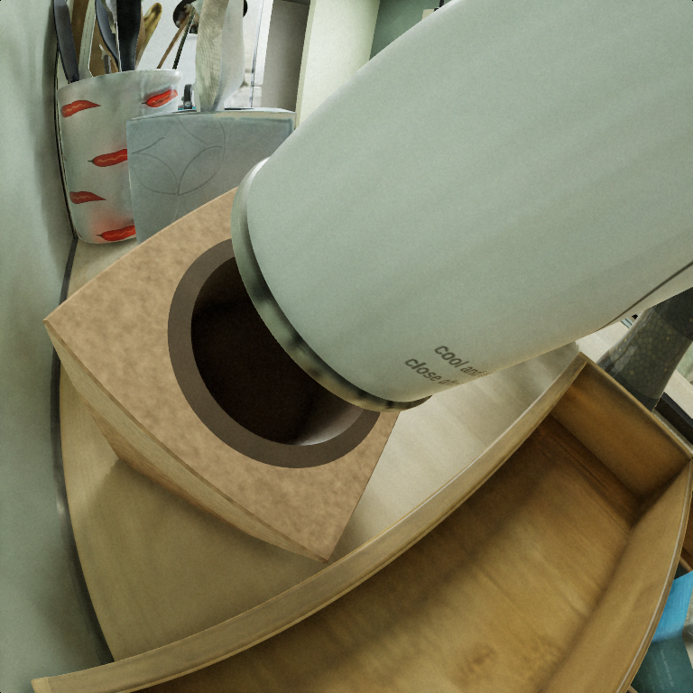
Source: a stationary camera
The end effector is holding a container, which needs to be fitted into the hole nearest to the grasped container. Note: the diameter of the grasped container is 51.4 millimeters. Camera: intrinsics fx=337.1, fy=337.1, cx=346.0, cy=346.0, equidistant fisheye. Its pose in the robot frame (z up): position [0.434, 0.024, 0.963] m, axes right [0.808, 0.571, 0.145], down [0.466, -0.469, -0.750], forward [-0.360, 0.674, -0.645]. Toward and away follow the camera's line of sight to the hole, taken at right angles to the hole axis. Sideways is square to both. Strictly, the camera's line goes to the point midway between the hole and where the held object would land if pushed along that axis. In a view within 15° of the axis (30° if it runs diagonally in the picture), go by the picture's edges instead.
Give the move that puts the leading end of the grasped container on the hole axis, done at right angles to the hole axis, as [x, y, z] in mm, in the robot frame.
[2.5, 6.4, -1.8]

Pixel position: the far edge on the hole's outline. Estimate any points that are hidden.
[350, 295]

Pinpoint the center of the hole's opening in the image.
[295, 338]

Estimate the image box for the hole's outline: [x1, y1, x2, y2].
[190, 249, 375, 444]

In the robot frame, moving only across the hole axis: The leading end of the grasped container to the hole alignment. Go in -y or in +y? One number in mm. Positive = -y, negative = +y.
-6.4

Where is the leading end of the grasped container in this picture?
[358, 270]

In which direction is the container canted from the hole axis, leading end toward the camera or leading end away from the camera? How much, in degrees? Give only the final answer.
toward, 8°

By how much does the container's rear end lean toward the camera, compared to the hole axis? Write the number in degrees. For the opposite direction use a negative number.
-8

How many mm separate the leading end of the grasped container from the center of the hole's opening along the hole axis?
36.1 mm

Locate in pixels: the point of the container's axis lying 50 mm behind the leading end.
[614, 119]

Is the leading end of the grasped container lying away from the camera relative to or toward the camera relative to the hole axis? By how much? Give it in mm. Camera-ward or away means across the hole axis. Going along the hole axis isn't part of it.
toward, 6.2 mm

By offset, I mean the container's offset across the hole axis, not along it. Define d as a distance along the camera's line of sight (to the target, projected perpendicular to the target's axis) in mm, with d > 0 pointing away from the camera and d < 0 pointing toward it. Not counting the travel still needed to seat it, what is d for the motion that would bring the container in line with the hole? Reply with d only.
6.2

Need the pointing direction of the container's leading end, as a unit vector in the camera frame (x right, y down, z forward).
[-0.70, 0.36, 0.62]

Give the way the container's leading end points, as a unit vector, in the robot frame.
[-0.62, -0.15, -0.77]

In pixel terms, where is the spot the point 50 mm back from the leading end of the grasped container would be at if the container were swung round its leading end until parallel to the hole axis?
[614, 93]

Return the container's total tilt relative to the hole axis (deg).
9°
